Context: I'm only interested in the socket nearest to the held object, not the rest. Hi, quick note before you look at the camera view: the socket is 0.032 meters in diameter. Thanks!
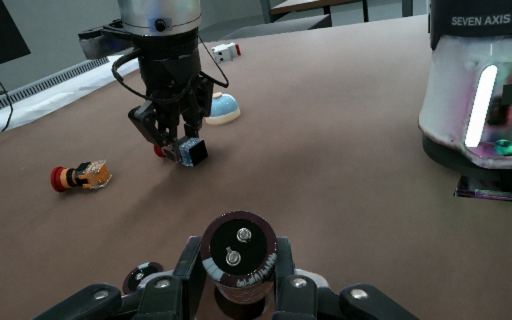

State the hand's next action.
Swing the held object's rear end 8.5° to the right, pivoting on its leading end. Shift the held object 1.1 mm to the right and 4.2 mm toward the bottom of the picture. Then slide it straight in.
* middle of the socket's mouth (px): (243, 288)
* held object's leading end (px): (245, 272)
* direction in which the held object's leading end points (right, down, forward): [0.03, 0.50, 0.86]
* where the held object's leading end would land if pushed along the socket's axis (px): (241, 280)
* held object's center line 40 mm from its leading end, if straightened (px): (254, 247)
